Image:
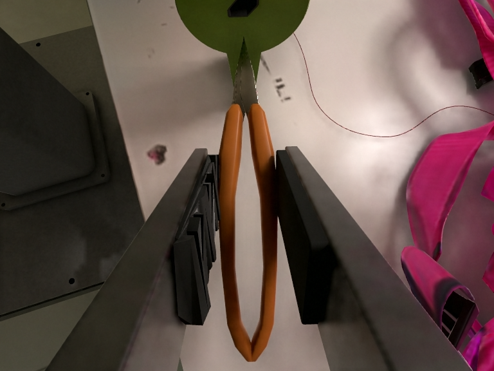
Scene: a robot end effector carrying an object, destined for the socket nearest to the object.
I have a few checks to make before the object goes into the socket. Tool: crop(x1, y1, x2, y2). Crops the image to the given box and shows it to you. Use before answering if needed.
crop(170, 0, 310, 140)
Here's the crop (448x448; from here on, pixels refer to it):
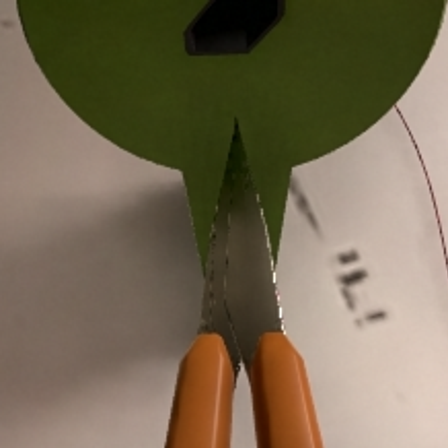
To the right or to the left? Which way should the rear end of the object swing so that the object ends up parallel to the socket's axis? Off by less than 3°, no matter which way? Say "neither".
neither
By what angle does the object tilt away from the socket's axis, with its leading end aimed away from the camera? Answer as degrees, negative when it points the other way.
-6
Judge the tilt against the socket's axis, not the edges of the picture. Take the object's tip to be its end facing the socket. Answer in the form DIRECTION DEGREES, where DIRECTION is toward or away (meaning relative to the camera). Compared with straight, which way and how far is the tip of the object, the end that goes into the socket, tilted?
toward 6
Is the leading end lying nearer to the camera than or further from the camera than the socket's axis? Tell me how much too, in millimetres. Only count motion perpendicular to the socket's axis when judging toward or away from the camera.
Further, 8.1 mm
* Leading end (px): (235, 122)
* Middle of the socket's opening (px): (233, 23)
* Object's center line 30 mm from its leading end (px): (242, 376)
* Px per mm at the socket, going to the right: 9.5
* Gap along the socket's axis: 4.8 mm
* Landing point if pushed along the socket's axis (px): (234, 87)
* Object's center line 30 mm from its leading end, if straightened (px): (243, 361)
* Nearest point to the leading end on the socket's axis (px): (234, 60)
